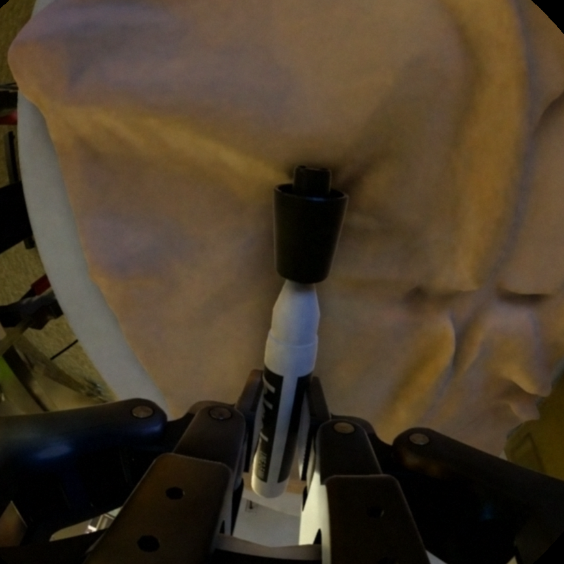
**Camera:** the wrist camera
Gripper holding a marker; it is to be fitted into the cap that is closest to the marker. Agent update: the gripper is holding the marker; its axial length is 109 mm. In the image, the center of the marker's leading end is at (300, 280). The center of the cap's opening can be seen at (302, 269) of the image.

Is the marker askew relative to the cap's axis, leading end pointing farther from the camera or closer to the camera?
Farther

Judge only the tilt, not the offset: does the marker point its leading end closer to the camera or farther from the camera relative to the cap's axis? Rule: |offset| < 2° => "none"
Farther
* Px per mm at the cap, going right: 3.5
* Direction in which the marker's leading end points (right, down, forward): [0.09, -0.96, -0.28]
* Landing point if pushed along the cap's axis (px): (301, 269)
